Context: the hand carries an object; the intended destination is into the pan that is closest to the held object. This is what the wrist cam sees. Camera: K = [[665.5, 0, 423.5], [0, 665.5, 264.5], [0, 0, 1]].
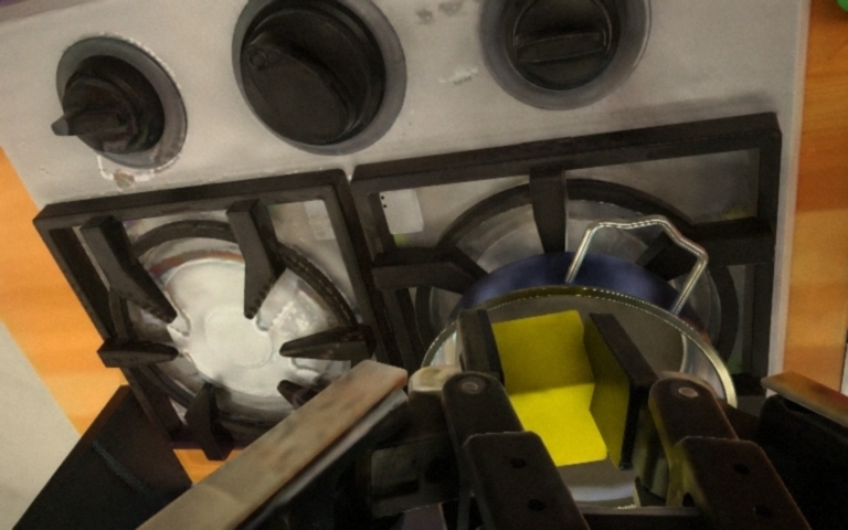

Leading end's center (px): (530, 355)
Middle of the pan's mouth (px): (568, 413)
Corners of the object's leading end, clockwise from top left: (472, 325), (577, 307), (585, 383), (488, 398)
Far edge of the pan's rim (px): (560, 504)
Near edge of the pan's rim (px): (579, 297)
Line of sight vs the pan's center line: 46.0°
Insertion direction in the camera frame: [0.20, -0.55, 0.81]
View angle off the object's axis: 43.2°
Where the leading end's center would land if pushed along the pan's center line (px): (532, 335)

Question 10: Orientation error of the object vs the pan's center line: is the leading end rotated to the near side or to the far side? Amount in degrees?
Near side, 0.7°

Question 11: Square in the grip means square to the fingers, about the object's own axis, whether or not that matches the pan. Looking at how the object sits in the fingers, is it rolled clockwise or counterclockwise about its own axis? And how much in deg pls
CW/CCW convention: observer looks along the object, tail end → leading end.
Counterclockwise, 13.7°

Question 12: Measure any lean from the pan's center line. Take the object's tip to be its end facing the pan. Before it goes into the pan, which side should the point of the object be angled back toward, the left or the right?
It should be angled back toward the right.

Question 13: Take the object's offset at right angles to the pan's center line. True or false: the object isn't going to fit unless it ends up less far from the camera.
False

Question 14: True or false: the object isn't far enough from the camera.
True
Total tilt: 12.4°
